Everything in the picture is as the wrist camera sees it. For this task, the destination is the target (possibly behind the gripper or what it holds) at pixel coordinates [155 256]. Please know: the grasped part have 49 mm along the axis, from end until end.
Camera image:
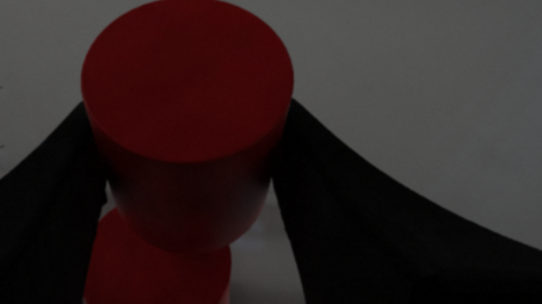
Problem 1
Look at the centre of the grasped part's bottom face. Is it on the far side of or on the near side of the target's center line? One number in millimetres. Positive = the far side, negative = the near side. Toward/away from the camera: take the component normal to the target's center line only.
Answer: 10.9
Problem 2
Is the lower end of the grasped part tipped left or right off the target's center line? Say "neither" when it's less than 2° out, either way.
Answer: neither
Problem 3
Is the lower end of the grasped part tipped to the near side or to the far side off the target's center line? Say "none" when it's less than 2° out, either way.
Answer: far side
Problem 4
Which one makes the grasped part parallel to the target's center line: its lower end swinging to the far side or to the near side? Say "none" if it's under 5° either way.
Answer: near side
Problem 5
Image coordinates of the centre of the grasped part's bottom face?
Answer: (190, 174)
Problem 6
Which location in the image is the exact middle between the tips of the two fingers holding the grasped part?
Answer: (188, 132)
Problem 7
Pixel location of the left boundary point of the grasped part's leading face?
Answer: (111, 181)
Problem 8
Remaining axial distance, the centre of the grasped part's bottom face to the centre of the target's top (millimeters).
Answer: 22.5 mm
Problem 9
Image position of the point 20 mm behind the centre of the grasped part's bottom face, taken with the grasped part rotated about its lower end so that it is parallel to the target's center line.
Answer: (189, 125)
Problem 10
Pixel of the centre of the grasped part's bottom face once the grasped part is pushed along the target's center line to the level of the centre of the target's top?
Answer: (191, 220)
